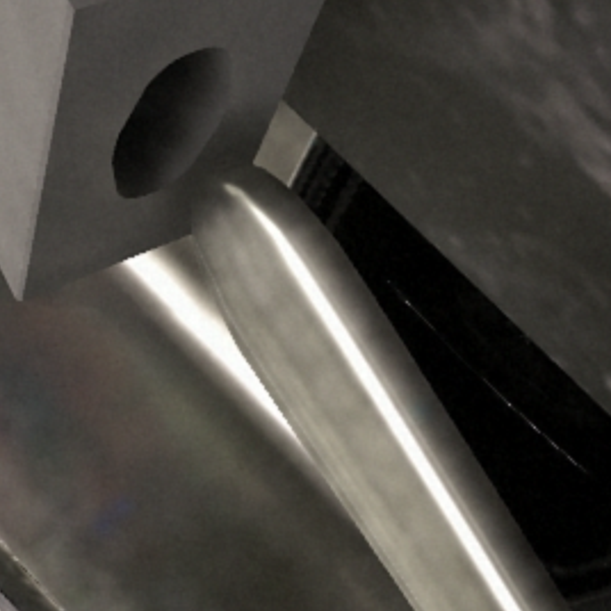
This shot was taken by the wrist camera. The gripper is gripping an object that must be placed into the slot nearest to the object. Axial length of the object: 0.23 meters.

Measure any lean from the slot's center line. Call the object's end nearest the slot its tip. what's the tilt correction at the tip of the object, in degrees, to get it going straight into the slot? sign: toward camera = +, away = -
-2°
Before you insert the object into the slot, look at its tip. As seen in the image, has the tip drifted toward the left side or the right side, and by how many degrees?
The left side, 3 degrees
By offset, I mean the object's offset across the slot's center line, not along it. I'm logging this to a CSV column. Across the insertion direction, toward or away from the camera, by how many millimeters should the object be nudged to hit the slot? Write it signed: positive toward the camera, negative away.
8.7
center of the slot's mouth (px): [171, 128]
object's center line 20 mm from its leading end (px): [330, 366]
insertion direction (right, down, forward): [-0.49, -0.82, 0.30]
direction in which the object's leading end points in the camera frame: [-0.54, -0.80, 0.27]
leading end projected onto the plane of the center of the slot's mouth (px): [195, 160]
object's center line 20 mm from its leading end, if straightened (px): [318, 372]
